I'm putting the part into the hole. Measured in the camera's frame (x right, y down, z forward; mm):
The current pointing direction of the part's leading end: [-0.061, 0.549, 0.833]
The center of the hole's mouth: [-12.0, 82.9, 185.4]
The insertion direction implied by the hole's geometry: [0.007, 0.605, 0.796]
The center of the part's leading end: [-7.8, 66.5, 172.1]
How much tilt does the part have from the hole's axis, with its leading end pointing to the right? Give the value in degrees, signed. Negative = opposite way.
-4
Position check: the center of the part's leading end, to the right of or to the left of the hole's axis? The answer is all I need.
right
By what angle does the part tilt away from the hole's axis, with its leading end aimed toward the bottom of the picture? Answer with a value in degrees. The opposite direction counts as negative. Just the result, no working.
-4
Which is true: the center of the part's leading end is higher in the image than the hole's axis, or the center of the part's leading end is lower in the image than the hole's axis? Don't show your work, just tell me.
higher
